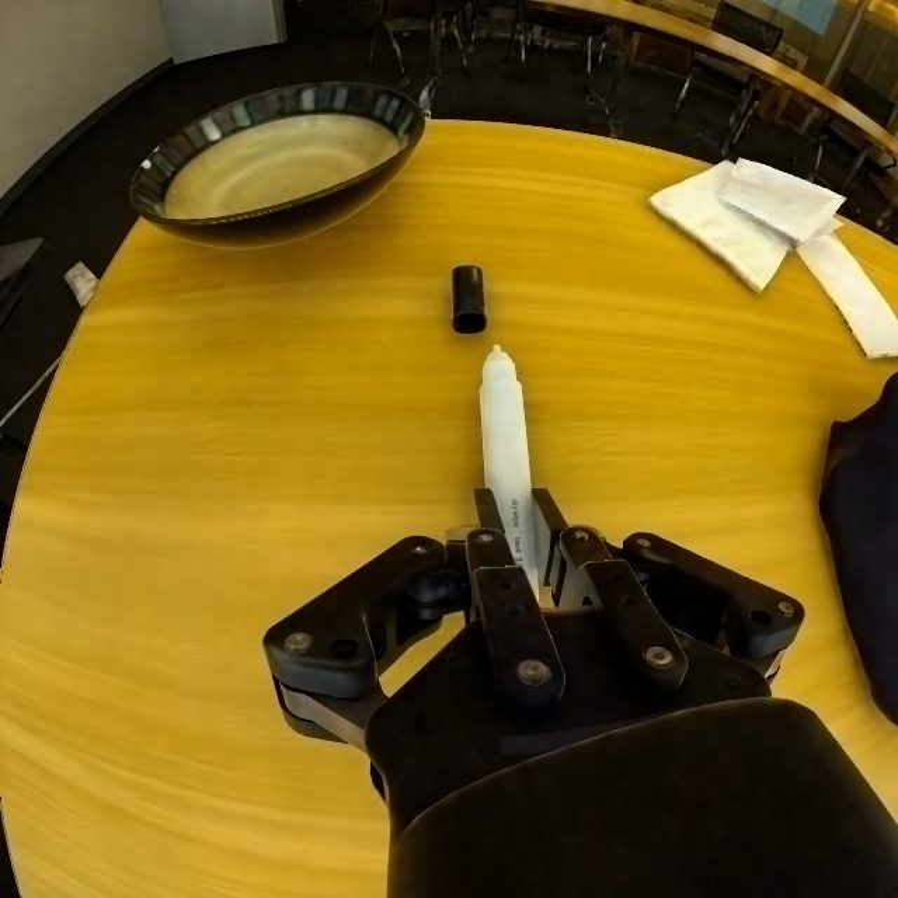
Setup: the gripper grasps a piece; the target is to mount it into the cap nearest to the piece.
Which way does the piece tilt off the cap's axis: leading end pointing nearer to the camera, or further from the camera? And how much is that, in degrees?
1° further
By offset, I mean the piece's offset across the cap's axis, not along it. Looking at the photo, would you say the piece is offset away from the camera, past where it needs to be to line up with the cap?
No
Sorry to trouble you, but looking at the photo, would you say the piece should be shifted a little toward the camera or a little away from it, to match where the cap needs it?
away
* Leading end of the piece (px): (496, 345)
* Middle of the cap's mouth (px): (469, 323)
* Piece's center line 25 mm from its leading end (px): (500, 390)
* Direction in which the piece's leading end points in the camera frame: [-0.02, -0.90, 0.43]
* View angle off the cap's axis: 50°
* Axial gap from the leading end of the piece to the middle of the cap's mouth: 22.2 mm
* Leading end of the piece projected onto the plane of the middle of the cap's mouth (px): (493, 310)
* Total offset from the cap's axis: 15.1 mm
